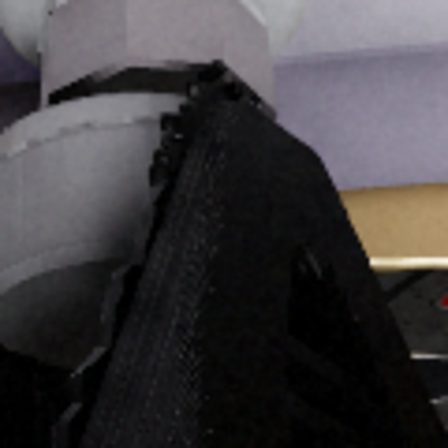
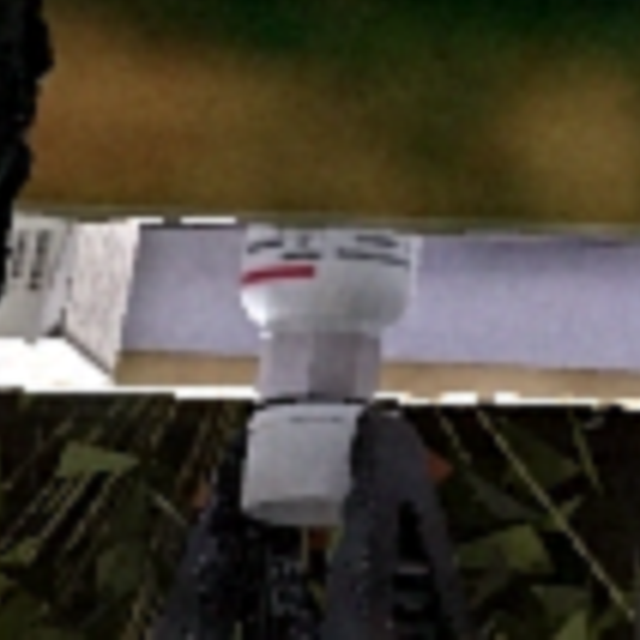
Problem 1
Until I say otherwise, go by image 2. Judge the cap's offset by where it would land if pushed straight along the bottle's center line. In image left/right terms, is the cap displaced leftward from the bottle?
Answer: No

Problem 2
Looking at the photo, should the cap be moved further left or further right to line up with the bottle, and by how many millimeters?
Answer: Further left, 2.8 mm

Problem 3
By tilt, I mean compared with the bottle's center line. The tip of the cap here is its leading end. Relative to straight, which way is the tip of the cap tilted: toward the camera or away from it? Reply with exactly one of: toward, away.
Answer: away

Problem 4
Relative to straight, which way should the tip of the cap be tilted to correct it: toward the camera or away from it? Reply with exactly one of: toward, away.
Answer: toward

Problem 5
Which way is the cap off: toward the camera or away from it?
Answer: Toward the camera, 1.5 mm.

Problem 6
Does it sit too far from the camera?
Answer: No.
